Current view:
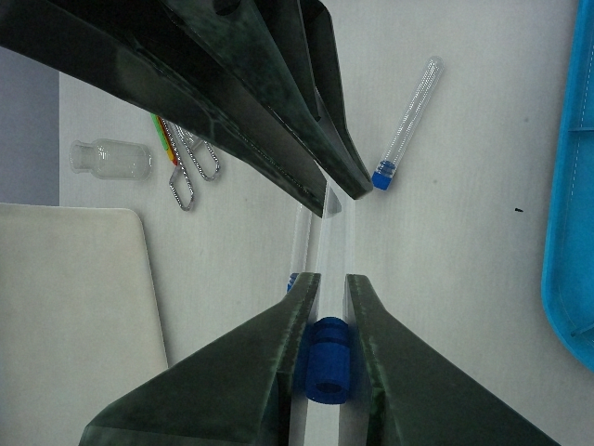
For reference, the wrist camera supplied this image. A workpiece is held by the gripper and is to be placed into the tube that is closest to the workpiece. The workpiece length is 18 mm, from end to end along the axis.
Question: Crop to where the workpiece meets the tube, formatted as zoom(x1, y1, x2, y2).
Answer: zoom(280, 290, 400, 410)
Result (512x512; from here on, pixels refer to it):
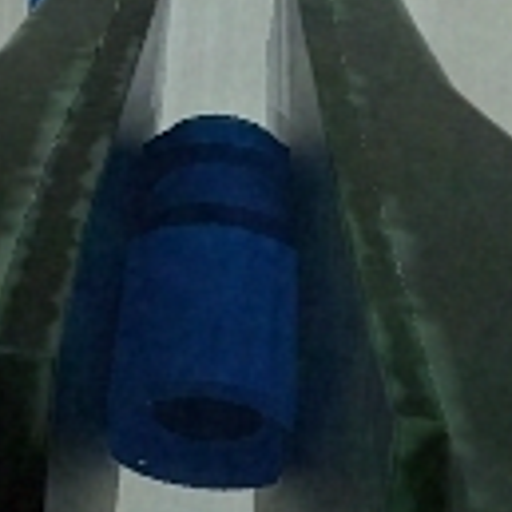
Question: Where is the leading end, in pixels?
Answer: [220, 152]
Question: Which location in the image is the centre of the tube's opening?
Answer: [218, 146]
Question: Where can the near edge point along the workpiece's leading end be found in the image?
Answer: [224, 101]
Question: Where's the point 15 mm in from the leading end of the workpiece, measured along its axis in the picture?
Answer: [208, 387]
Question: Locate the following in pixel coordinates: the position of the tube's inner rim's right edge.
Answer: [303, 155]
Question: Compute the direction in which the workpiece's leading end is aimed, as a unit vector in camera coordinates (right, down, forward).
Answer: [0.11, -0.65, 0.75]
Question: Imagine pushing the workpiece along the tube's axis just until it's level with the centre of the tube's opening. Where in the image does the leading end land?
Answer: [221, 142]
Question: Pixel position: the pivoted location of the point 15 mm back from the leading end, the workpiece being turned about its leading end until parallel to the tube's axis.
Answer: [205, 374]
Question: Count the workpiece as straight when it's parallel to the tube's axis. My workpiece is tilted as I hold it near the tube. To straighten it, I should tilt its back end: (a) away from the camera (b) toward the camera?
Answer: b
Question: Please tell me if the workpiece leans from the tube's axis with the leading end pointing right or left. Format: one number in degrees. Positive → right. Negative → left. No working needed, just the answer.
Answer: -1
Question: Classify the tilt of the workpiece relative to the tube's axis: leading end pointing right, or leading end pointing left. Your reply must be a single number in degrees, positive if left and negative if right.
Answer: 1
